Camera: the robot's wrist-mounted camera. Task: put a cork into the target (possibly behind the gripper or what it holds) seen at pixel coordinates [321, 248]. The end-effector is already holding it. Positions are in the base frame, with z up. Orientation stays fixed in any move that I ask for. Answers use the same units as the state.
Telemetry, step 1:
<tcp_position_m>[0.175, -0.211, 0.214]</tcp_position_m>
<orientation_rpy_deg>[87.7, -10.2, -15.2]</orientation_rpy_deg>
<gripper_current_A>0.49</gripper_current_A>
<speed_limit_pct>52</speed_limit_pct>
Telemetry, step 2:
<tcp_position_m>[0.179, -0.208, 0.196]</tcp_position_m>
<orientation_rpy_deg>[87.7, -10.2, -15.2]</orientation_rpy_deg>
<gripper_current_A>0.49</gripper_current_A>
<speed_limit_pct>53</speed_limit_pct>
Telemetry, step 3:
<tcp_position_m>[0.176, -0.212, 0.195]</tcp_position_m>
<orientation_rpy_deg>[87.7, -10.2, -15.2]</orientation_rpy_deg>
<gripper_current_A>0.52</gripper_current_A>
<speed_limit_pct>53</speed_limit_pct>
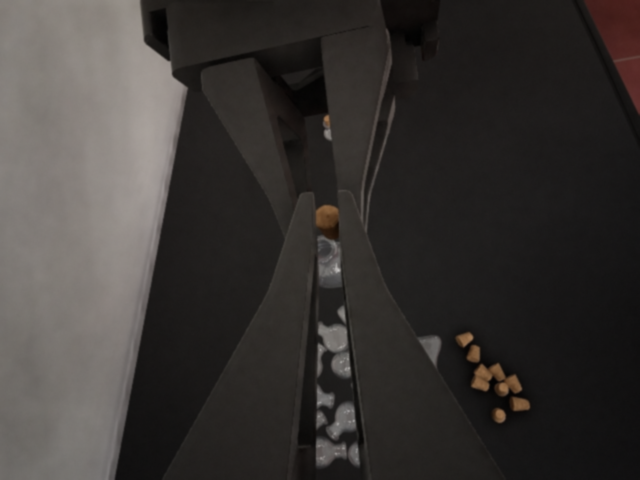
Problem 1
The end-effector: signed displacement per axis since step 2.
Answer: [-0.003, -0.004, -0.001]
